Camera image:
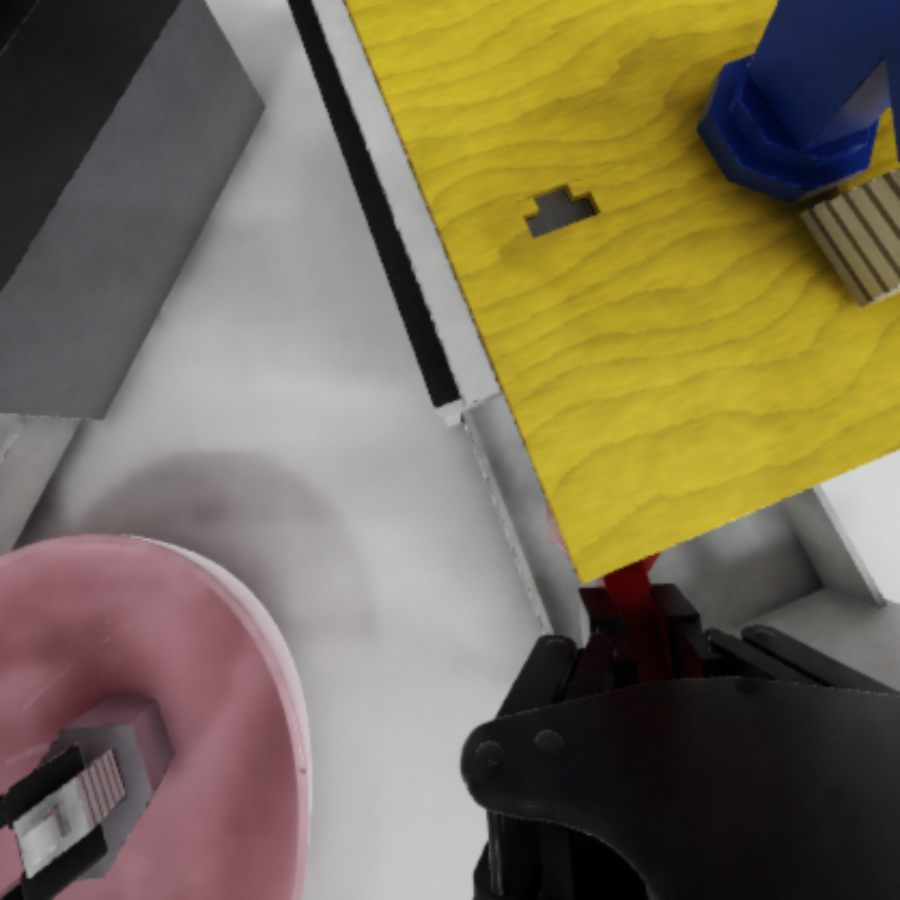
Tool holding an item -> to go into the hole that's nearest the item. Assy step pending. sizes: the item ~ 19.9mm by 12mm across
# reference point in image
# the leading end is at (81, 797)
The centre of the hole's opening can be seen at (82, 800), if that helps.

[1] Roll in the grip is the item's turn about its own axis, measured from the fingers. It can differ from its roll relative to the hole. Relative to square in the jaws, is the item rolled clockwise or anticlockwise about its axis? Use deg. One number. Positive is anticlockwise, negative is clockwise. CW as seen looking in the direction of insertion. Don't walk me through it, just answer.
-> +1

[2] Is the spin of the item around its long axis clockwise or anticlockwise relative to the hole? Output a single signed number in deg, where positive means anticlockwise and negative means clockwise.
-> +1

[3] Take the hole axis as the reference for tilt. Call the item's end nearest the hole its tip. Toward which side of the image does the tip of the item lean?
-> Right

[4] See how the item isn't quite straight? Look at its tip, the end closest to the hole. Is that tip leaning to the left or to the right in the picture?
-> Right

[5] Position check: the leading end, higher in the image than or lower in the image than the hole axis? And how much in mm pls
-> 2.6 mm higher

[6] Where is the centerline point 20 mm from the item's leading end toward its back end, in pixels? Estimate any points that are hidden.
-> (61, 818)

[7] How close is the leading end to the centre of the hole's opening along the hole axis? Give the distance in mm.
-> Can't tell exactly from nearly end-on: probably 0 to 21 mm. A look from the side would settle it.

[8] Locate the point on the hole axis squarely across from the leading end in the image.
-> (74, 810)

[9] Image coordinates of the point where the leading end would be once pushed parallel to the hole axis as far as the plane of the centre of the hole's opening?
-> (89, 788)
